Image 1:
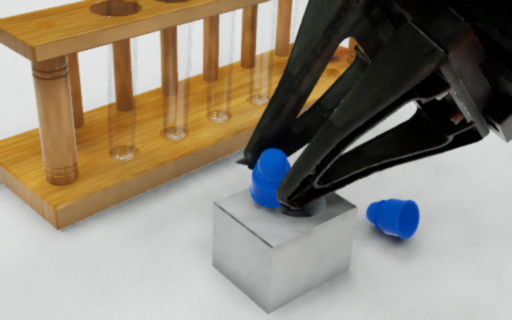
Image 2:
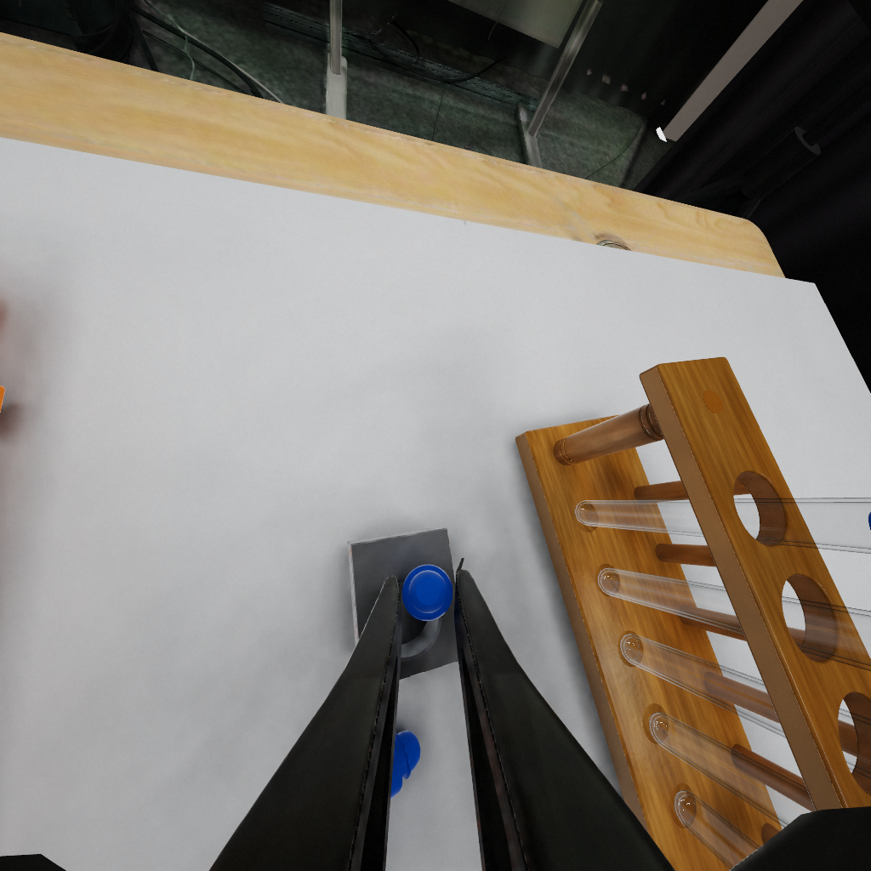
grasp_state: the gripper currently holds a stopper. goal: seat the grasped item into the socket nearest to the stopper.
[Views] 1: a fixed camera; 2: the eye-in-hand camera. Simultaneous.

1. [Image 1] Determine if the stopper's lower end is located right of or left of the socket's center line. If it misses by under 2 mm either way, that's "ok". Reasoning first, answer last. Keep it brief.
Leading end at (271, 191), socket at (298, 201)
Gap along the axis ≈ 4.0 mm
Pushed straight in, it lands at (271, 199)
Its miss has a component of 26.8 px left
Scale that way ≈ 2.63 px/mm
Offset = 26.8 / 2.63 = 10.2 mm
So: Left
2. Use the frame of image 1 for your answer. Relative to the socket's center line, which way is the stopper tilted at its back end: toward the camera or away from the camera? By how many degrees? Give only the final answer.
Toward, 18 degrees
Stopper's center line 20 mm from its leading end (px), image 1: (273, 155)
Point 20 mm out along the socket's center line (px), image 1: (302, 155)
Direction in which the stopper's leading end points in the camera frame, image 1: [-0.01, 0.66, 0.75]
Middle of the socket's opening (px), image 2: (407, 619)
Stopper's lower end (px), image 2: (427, 592)
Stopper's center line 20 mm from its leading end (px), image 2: (428, 591)
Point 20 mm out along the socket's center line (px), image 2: (423, 638)
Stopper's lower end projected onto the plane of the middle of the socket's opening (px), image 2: (424, 590)
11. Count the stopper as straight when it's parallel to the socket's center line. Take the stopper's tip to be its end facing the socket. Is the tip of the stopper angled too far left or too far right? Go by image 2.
Too far right
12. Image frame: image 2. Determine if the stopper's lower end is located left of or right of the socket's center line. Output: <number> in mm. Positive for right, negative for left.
5.5
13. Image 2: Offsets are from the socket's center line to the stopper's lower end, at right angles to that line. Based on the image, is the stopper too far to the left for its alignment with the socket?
No
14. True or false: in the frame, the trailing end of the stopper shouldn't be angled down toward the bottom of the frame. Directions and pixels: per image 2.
False
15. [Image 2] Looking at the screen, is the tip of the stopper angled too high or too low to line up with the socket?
Too low
